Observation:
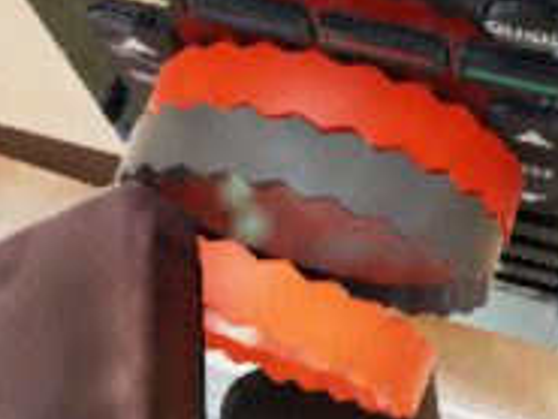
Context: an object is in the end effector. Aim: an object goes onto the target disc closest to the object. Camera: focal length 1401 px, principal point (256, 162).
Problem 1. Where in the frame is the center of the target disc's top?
(296, 250)

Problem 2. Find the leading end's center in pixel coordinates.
(261, 280)

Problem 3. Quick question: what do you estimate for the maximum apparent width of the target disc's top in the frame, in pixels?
387 px

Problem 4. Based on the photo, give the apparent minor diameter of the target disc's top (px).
92 px

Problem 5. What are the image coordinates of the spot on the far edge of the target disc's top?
(282, 289)

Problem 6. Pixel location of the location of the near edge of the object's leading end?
(267, 251)

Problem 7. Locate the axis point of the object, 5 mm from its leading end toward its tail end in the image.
(240, 333)

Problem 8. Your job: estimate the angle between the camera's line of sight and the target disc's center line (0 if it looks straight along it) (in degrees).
76°

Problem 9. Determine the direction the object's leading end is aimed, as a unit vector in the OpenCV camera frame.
[0.37, -0.91, 0.21]

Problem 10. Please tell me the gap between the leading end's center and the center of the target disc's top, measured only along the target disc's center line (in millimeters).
2 mm

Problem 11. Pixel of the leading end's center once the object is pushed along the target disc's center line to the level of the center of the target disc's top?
(269, 255)

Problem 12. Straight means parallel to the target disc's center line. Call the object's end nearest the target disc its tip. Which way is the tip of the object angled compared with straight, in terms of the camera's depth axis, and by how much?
Toward the camera, 4°

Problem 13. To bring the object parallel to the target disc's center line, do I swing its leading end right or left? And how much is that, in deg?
left, 4°

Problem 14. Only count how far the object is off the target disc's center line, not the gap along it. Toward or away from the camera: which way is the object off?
Away from the camera

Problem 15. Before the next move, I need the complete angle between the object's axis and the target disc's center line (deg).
6°
